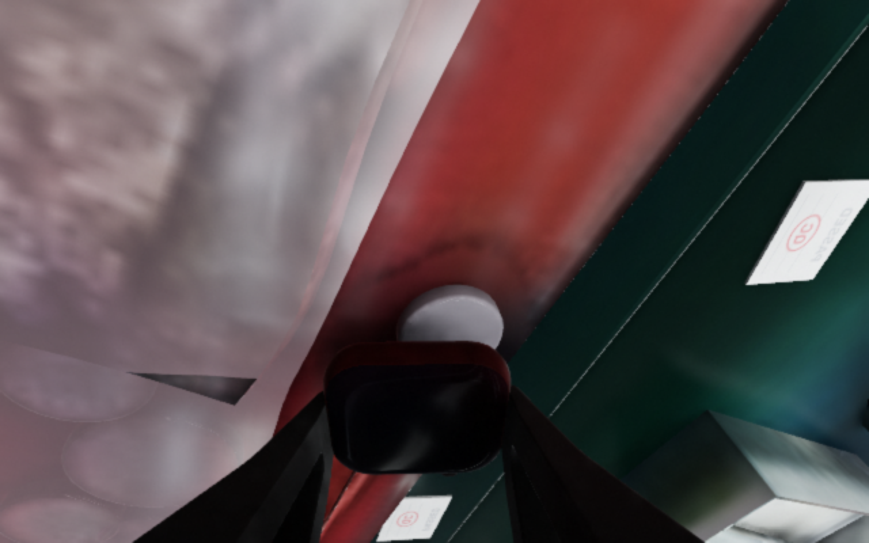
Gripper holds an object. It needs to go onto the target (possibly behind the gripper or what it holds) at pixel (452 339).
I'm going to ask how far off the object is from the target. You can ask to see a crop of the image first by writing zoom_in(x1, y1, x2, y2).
zoom_in(250, 200, 570, 520)
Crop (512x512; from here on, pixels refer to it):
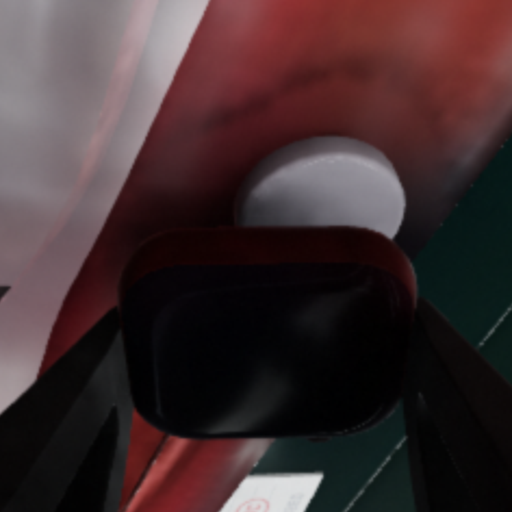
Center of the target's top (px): (323, 223)
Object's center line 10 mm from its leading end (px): (268, 357)
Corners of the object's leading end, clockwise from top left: (132, 220), (401, 218), (381, 379), (152, 383)
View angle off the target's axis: 46 degrees
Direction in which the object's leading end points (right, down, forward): [-0.04, -0.52, 0.86]
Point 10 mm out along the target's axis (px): (336, 266)
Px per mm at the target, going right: 5.8
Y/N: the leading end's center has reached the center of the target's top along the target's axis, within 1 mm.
No
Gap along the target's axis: 12 mm
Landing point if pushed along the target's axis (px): (257, 251)
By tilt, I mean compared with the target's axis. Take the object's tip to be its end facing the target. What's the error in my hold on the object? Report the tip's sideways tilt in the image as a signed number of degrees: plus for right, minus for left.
7°
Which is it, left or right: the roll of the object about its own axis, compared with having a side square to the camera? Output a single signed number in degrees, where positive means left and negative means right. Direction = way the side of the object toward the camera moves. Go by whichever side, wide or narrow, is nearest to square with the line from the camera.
0
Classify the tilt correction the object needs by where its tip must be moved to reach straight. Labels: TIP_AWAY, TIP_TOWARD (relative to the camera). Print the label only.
TIP_TOWARD
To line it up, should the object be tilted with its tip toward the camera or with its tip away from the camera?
Tilt it 6° with its tip toward the camera.
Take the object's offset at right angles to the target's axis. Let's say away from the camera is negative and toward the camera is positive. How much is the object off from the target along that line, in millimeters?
-3 mm
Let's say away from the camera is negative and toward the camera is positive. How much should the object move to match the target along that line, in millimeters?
+3 mm
